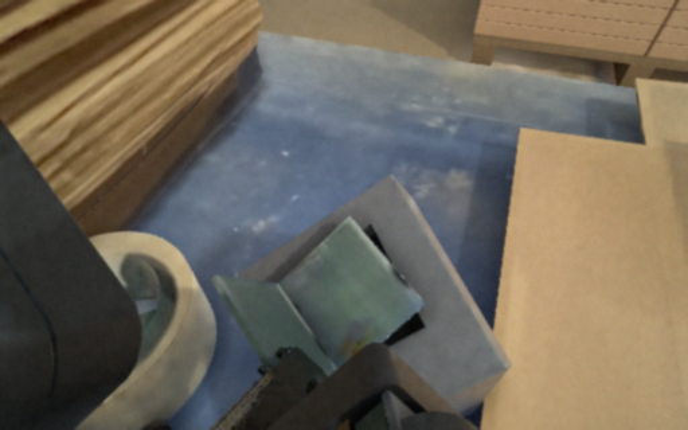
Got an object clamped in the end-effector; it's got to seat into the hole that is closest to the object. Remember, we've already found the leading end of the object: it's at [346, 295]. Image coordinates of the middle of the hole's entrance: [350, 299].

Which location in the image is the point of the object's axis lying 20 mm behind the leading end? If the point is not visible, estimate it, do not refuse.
[326, 292]
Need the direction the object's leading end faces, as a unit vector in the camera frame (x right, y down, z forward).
[0.35, 0.22, 0.91]
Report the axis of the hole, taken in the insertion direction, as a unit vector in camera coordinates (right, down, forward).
[0.41, 0.27, 0.87]
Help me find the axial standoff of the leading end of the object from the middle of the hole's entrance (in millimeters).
5
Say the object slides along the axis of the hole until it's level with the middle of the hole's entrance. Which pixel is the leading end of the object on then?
[350, 296]
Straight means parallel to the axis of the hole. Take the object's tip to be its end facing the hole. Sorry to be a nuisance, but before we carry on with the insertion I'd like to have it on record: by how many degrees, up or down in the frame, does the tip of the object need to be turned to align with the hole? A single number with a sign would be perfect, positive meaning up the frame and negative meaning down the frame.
-2°
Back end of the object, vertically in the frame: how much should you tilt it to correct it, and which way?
2°, up
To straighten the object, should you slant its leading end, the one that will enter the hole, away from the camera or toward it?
toward
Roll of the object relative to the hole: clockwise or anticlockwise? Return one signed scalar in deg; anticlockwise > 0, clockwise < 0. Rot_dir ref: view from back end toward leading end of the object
+12
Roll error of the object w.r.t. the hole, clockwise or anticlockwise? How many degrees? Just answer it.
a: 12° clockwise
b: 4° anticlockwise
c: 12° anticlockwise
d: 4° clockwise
c
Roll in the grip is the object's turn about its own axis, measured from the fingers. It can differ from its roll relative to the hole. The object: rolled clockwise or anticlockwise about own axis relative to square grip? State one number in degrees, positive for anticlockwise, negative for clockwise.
+1
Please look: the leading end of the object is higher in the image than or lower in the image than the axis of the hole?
higher
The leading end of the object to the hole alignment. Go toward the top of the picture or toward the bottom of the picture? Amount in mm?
1 mm down
